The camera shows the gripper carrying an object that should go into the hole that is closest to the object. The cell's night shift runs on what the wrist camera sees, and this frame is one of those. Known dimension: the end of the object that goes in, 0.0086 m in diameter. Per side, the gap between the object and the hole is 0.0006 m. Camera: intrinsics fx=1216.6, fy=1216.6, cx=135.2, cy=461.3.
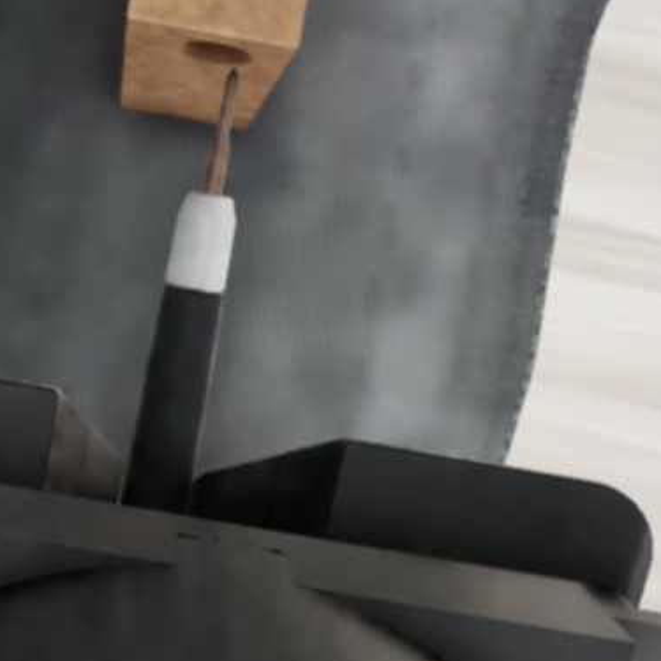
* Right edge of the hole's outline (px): [252, 59]
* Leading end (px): [235, 62]
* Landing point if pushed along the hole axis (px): [235, 61]
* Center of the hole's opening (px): [214, 53]
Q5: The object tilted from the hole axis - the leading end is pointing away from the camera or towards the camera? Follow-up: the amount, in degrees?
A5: 10° towards
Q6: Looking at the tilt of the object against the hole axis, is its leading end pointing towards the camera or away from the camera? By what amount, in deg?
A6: 10° towards
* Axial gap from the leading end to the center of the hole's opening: 0.1 mm
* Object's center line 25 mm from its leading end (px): [200, 254]
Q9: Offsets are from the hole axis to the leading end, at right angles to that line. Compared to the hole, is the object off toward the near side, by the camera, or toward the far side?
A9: Toward the far side, 2.5 mm.
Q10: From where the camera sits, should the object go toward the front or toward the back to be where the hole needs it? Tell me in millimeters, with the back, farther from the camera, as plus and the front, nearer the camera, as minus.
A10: -2.5 mm
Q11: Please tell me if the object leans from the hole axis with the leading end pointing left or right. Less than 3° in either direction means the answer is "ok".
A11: ok
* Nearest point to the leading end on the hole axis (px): [214, 54]
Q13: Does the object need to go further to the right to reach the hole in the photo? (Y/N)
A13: N
